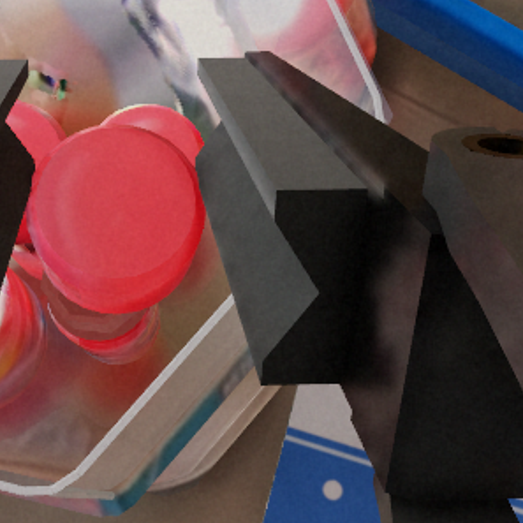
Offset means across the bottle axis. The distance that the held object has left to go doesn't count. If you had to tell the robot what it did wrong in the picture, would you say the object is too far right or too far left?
I'd say it's too far right.
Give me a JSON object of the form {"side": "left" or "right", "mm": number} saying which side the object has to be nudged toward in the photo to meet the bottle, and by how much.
{"side": "left", "mm": 8}
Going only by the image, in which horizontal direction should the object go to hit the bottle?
Leftward
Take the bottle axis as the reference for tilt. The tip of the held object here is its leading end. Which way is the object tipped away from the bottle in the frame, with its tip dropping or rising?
dropping
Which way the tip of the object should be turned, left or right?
It should be turned to the right.
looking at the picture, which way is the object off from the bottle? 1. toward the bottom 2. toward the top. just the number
2
